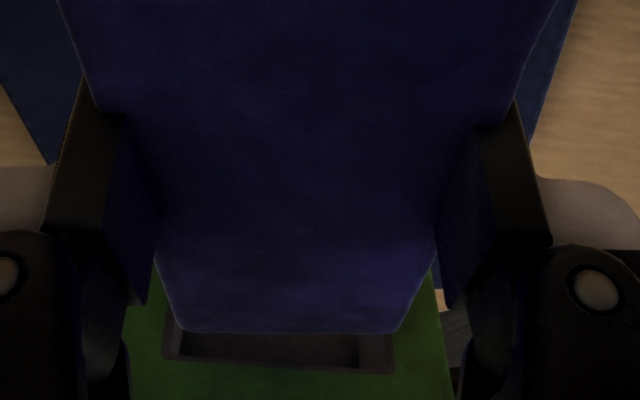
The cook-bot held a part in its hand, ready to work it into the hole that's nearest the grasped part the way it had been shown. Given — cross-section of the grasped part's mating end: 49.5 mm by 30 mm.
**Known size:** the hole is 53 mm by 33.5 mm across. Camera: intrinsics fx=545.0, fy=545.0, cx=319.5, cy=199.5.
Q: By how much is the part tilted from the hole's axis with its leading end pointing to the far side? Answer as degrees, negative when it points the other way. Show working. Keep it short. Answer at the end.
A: If it were straight, the part would be seen about 35° from end-on
It's seen about 27° from end-on
Its back end leans 35 - 27 = 8° to the near side, so its leading end points to the far side
So: 8

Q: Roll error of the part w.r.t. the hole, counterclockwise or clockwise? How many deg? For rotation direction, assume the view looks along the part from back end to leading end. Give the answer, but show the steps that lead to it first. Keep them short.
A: Across its leading end, its midline runs from (194, 276) to (384, 279)
Matched to the hole, that would run from (194, 274) to (384, 280)
So it's rolled about 1° counterclockwise
So: 1 deg counterclockwise

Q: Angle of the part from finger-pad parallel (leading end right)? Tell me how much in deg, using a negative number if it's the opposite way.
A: 0

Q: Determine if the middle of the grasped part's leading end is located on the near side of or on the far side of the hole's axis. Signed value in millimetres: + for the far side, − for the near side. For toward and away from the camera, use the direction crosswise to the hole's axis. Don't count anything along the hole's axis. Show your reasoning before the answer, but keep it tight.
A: Leading end at (290, 277), hole at (282, 302)
Gap along the axis ≈ 14.5 mm
Pushed straight in, it lands at (282, 309)
Its miss has a component of 6.3 px to the near side
Scale that way ≈ 3.35 px/mm
Offset = 6.3 / 3.35 = 1.9 mm
So: -1.9

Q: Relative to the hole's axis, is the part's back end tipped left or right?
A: Left

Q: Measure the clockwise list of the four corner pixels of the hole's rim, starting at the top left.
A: (188, 241), (376, 259), (387, 370), (167, 355)

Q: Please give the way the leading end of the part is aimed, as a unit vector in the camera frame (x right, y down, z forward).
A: [-0.07, 0.58, 0.81]

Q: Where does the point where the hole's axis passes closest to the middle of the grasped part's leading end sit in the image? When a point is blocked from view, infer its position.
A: (290, 270)
